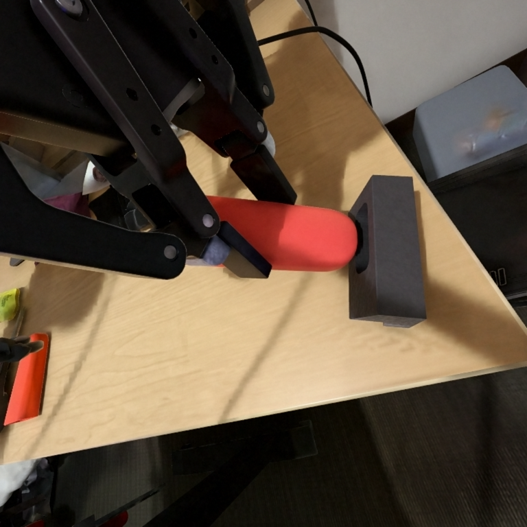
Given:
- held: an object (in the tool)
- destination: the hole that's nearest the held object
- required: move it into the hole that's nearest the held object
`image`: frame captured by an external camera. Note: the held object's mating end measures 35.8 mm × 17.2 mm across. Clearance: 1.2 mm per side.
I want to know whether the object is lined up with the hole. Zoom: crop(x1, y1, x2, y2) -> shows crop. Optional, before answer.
crop(180, 150, 400, 370)
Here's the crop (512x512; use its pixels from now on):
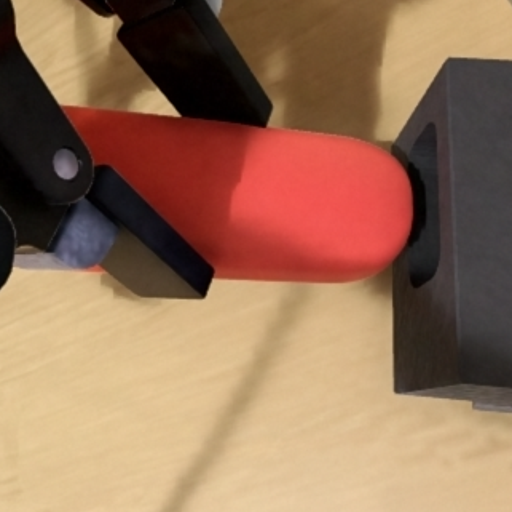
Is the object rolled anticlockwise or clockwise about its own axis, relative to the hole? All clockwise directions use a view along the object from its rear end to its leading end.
Anticlockwise
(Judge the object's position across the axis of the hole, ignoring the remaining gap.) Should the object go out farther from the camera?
No
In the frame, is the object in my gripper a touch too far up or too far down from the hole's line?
down
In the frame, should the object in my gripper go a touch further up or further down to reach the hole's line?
up
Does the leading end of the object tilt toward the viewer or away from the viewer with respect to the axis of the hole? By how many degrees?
0°
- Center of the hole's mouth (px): (422, 205)
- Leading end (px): (404, 215)
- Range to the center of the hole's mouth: 13.9 cm
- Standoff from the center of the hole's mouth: 2 mm
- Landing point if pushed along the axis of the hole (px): (414, 215)
